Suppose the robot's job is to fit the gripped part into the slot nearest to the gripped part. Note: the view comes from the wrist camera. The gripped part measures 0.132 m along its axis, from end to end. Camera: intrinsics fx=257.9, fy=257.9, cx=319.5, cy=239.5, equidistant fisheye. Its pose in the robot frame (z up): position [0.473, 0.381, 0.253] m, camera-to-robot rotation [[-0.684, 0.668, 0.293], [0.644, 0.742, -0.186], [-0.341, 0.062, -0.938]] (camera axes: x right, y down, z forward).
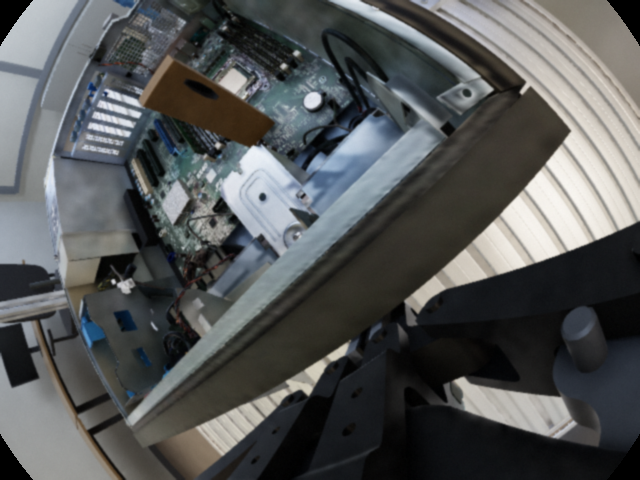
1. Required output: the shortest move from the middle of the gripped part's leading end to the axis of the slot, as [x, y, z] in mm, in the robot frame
[-3.8, 0.0, -0.7]

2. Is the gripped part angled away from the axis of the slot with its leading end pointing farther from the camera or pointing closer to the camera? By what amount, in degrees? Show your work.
If it were straight, the gripped part would be seen about 72° from end-on
It's seen about 66° from end-on
Its rear end leans 72 - 66 = 6° closer to the camera, so its leading end points farther from the camera
Final answer: farther, 6°

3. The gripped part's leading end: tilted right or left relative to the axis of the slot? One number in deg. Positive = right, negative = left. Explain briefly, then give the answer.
Leading end at (304, 212)
50 mm back along its center line: (366, 286)
If it were straight, that would be at (368, 284)
The difference has a component of 2.3 px left
At about 2.04 px/mm, that's 2.3 / 2.04 = 1.1 mm
Its rear end leans asin(1.1 / 50) = 1° that way, so its leading end points right
Final answer: 1
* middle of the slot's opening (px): (202, 89)
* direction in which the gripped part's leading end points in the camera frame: [-0.61, -0.74, 0.29]
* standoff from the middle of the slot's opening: 130.7 mm
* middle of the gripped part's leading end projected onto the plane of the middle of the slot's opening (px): (198, 93)
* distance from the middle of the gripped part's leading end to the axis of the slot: 3.9 mm
